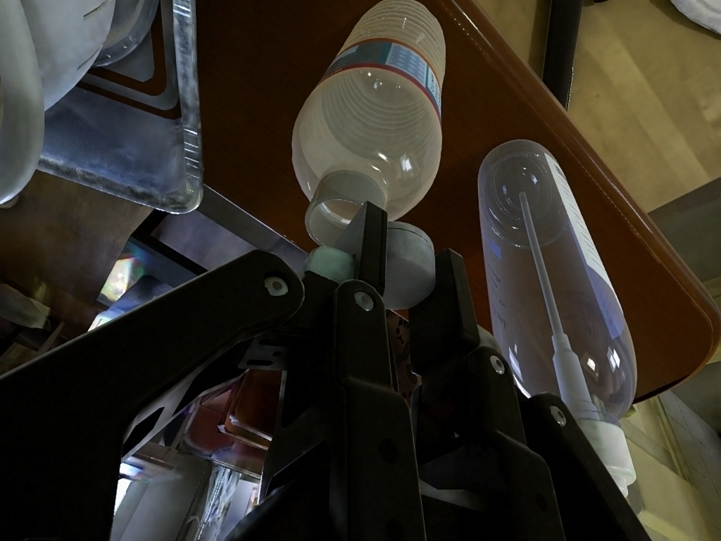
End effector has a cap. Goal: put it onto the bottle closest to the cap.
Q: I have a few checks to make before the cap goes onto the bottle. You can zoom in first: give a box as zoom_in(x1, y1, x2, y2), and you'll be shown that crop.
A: zoom_in(240, 80, 530, 370)
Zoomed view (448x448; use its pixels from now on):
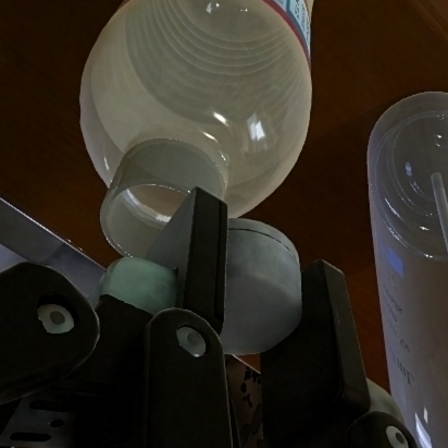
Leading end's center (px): [237, 265]
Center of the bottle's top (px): [157, 228]
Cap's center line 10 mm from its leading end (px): [235, 298]
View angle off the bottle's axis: 41.3°
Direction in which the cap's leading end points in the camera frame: [0.09, -0.72, 0.69]
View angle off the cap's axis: 42.8°
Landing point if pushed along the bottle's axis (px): [238, 255]

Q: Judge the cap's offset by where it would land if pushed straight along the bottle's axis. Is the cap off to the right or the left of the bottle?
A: It's off to the right.

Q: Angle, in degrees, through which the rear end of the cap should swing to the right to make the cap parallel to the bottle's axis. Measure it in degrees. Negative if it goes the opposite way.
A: -4.0

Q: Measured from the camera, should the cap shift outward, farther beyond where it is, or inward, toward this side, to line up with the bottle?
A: Inward

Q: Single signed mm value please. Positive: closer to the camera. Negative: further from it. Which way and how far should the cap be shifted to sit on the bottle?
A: 2.2

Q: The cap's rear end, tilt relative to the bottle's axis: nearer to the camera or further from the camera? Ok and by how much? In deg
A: 0.8° nearer
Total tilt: 4.1°
